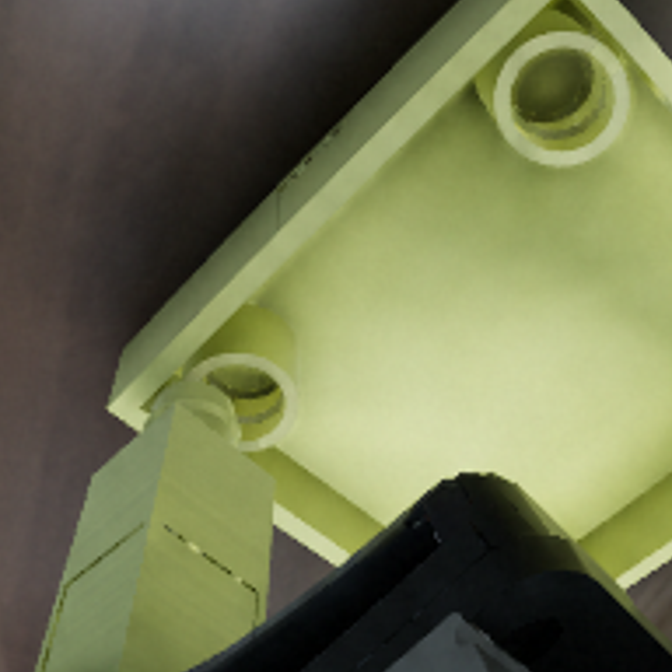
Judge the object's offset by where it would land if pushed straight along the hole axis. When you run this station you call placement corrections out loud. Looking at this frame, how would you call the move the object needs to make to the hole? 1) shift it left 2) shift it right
2
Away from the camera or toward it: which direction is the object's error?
Toward the camera.
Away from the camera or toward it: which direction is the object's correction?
Away from the camera.
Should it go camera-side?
No.
